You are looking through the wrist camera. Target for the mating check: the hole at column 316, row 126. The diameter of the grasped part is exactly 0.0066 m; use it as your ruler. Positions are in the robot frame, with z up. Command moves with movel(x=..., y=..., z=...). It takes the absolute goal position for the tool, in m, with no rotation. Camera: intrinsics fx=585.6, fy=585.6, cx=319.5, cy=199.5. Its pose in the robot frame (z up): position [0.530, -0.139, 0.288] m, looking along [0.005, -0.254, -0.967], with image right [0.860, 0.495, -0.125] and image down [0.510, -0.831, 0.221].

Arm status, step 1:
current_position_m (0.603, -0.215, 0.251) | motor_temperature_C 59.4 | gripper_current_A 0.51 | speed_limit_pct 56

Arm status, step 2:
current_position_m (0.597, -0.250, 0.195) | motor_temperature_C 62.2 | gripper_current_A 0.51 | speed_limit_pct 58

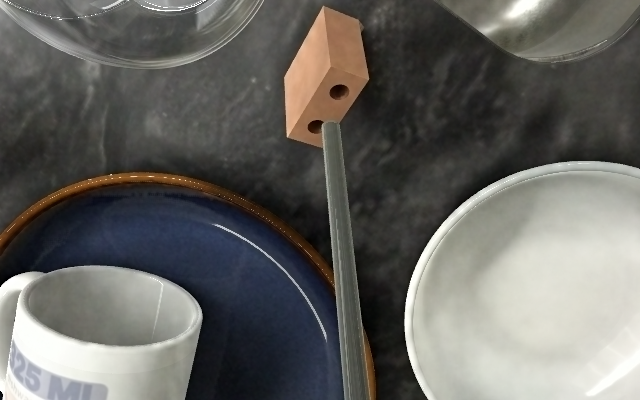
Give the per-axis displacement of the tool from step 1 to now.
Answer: (-0.006, -0.035, -0.056)
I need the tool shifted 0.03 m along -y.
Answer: movel(x=0.597, y=-0.280, z=0.195)
